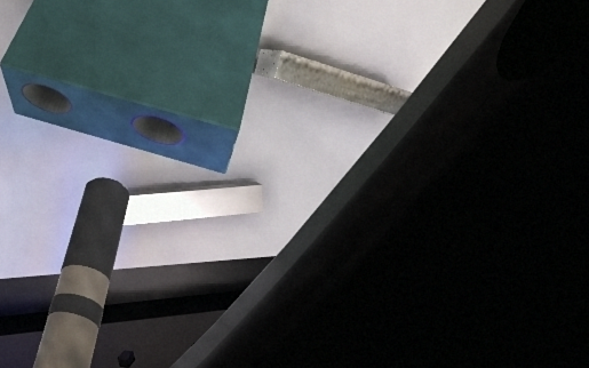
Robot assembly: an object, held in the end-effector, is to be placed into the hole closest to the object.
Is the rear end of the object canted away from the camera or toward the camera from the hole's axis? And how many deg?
toward, 10°

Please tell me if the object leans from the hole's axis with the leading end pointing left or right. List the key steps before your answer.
Leading end at (108, 188)
20 mm back along its center line: (82, 287)
If it were straight, that would be at (72, 291)
The difference has a component of 8.5 px right
At about 5.57 px/mm, that's 8.5 / 5.57 = 1.5 mm
Its rear end leans asin(1.5 / 20) = 4° that way, so its leading end points left
So: left

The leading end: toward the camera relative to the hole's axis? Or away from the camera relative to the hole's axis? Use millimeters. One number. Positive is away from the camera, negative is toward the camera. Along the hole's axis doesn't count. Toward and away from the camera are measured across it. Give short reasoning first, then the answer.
Leading end at (108, 188), hole at (158, 130)
Gap along the axis ≈ 14.7 mm
Pushed straight in, it lands at (130, 125)
Its miss has a component of 4.5 px away from the camera
Scale that way ≈ 2.08 px/mm
Offset = 4.5 / 2.08 = 2.2 mm
So: 2.2

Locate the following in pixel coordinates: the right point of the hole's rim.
(183, 138)

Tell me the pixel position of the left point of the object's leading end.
(86, 182)

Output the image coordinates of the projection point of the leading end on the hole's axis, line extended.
(137, 195)
